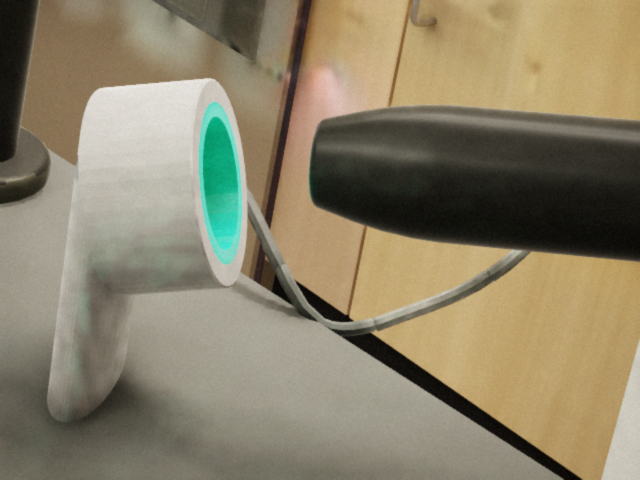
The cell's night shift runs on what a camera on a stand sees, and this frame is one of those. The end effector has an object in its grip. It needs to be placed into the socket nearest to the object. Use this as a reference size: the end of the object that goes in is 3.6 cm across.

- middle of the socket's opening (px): (221, 183)
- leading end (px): (315, 162)
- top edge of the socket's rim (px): (215, 116)
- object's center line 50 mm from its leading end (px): (491, 177)
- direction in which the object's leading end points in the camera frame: [-0.98, -0.09, 0.16]
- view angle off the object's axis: 80 deg
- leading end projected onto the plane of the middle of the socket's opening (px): (224, 169)
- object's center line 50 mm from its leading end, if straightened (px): (490, 148)
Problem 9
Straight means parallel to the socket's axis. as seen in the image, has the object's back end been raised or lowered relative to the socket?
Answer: it's been lowered.
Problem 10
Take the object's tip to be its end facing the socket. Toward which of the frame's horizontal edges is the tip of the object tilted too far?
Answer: Toward the top edge
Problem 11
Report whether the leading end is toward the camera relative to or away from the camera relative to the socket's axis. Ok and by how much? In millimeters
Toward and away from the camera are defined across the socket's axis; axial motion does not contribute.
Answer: away, 4.5 mm
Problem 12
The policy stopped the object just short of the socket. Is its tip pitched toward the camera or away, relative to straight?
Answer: Its tip is pitched toward the camera.
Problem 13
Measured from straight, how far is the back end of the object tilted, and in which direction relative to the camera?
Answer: 3°, away from the camera
